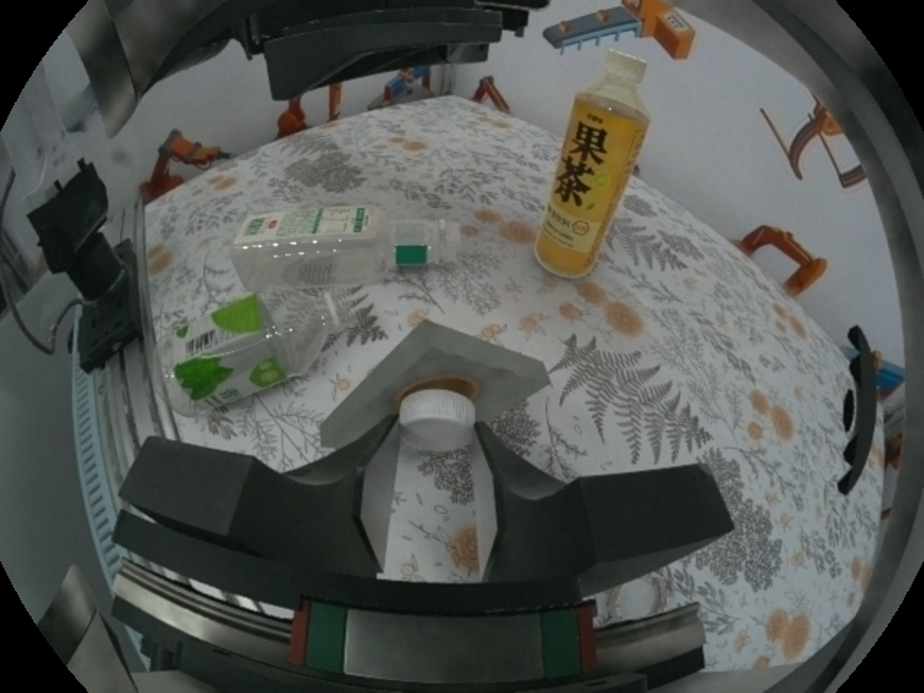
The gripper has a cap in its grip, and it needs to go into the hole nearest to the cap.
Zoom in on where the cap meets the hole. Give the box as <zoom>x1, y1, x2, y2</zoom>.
<zoom>370, 310, 520, 460</zoom>
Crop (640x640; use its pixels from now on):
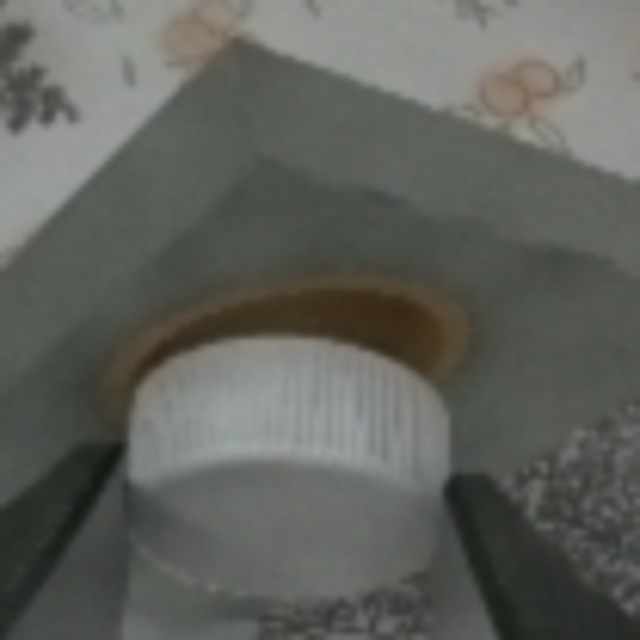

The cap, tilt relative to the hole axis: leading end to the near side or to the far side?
far side

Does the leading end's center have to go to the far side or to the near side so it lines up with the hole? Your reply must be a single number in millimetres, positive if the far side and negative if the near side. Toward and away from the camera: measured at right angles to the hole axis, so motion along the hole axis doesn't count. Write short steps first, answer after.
Leading end at [290, 425], hole at [287, 372]
Gap along the axis ≈ 4.5 mm
Pushed straight in, it lands at [282, 386]
Its miss has a component of 12.5 px to the far side
Scale that way ≈ 4.12 px/mm
Offset = 12.5 / 4.12 = 3.0 mm
So: -3.0

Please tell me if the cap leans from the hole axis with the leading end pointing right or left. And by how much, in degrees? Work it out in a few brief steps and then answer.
Leading end at [290, 425]
10 mm back along its center line: [285, 510]
If it were straight, that would be at [308, 513]
The difference has a component of 21.7 px left
At about 9.97 px/mm, that's 21.7 / 9.97 = 2.2 mm
Its tail end leans asin(2.2 / 10) = 13° that way, so its leading end points right
So: right, 13°
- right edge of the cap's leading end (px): [448, 422]
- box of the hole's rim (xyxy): [126, 289, 445, 442]
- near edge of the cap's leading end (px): [276, 335]
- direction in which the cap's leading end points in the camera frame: [0.01, -0.75, 0.67]
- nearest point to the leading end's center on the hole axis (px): [296, 412]
